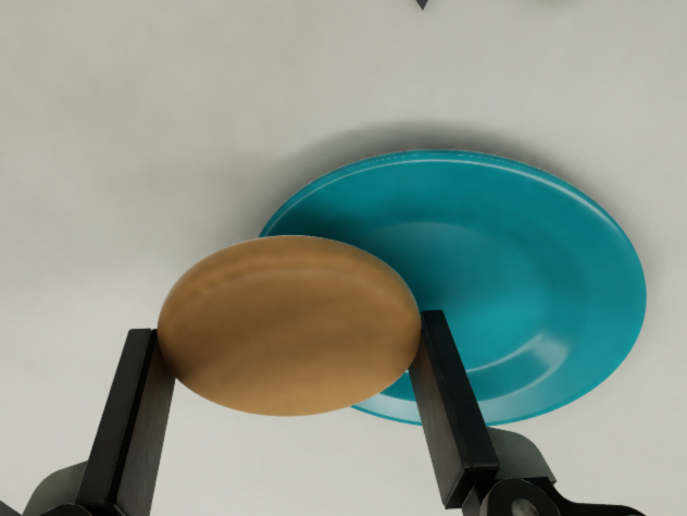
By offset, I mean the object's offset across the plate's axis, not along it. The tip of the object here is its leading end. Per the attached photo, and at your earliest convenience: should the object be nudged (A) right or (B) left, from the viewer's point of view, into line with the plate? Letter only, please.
A
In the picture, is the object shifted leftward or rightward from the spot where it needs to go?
It's shifted leftward.
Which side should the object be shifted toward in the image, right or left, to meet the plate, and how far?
Right, 35.0 mm
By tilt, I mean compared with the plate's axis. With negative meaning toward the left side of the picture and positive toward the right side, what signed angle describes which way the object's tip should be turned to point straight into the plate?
+15°
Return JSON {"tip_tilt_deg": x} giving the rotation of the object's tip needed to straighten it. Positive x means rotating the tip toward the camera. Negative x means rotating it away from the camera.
{"tip_tilt_deg": -3}
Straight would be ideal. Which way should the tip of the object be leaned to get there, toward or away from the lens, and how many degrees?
Away from the lens, 3°
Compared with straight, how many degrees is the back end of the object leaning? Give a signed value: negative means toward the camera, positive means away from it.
+3°
